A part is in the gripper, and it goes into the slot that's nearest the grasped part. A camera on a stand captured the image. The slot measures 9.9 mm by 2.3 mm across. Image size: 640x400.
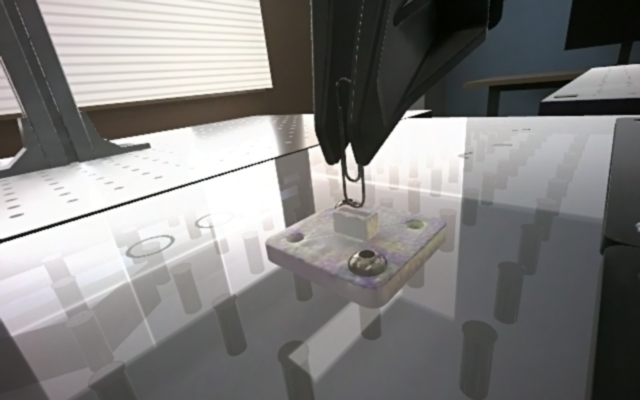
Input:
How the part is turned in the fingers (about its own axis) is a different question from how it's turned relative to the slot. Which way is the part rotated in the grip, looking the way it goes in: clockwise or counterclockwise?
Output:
clockwise
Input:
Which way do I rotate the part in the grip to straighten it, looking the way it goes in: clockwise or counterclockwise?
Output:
counterclockwise
